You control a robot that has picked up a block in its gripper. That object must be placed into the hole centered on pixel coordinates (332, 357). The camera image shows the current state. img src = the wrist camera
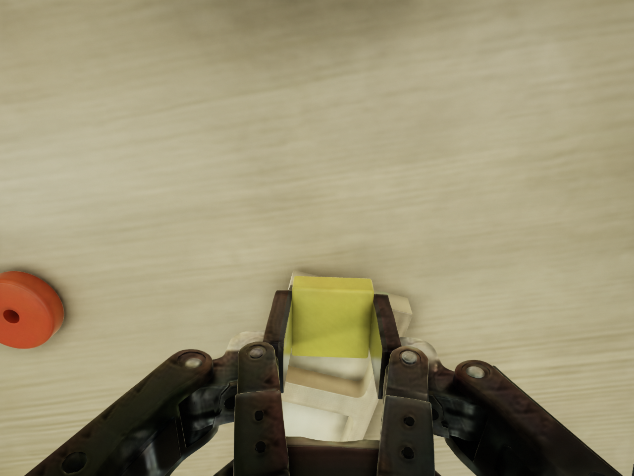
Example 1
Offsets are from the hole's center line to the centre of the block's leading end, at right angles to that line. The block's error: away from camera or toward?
Toward the camera.
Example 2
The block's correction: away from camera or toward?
Away from the camera.
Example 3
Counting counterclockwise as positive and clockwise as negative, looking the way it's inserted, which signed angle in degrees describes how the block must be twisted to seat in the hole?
-13°
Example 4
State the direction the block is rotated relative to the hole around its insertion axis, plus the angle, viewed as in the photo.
counterclockwise, 13°
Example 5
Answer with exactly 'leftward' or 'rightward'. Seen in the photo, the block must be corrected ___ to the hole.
rightward
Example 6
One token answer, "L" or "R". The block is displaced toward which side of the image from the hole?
L
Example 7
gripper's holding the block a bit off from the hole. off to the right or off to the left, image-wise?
to the left
